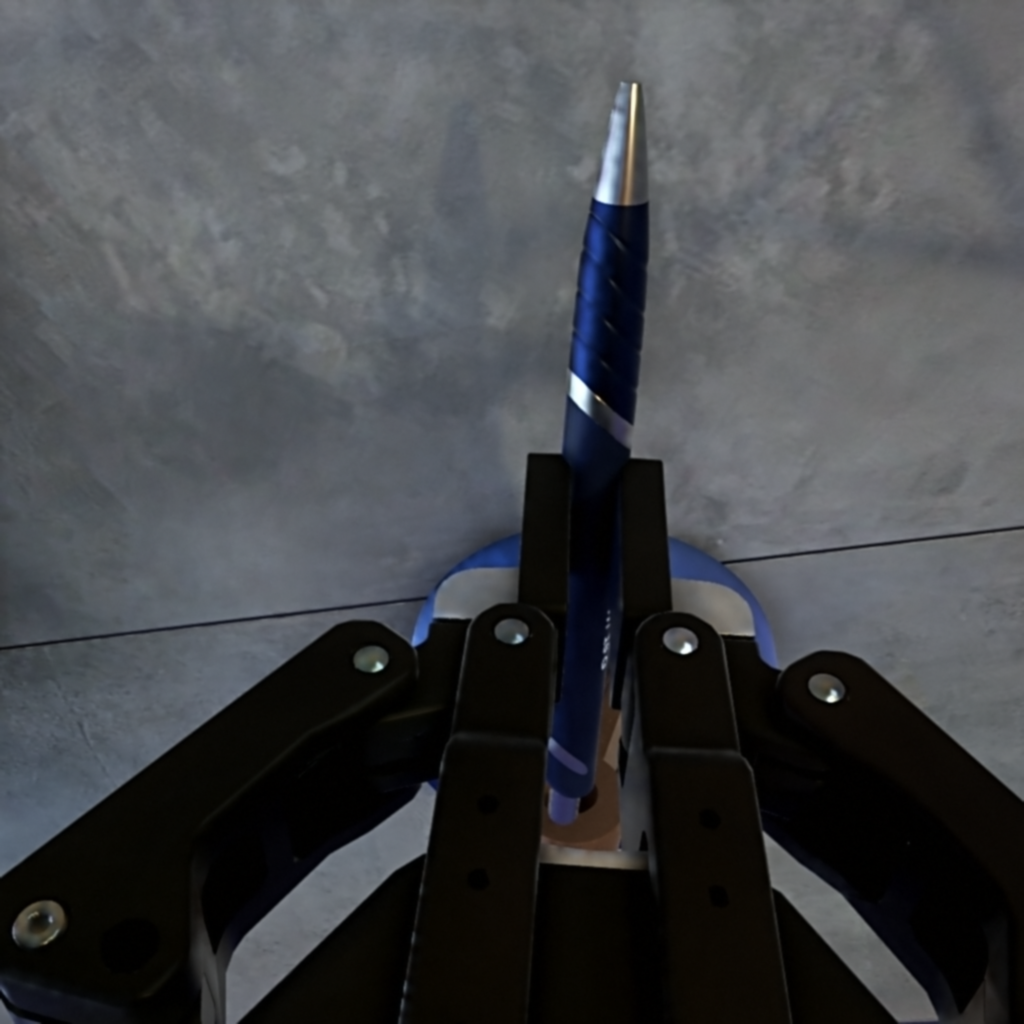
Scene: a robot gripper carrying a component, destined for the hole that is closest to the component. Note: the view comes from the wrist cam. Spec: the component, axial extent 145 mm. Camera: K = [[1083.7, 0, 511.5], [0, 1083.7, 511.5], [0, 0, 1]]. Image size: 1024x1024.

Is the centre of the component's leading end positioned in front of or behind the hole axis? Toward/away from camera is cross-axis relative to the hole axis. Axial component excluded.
in front
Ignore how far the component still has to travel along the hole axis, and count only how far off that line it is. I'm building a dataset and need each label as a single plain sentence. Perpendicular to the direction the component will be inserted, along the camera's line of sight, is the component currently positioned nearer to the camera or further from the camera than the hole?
It is positioned nearer to the camera.
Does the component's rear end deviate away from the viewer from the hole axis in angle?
yes
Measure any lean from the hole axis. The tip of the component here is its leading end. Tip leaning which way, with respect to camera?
Toward the camera.
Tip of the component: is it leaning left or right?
Right.
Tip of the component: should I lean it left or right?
Left.
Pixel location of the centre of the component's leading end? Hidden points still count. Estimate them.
(562, 816)
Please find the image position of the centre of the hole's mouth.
(569, 793)
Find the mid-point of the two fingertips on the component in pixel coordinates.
(591, 501)
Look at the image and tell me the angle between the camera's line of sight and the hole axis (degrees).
38.4°
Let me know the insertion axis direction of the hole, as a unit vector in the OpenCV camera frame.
[-0.07, 0.79, 0.61]
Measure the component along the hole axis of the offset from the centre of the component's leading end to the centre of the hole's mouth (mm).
8.2 mm
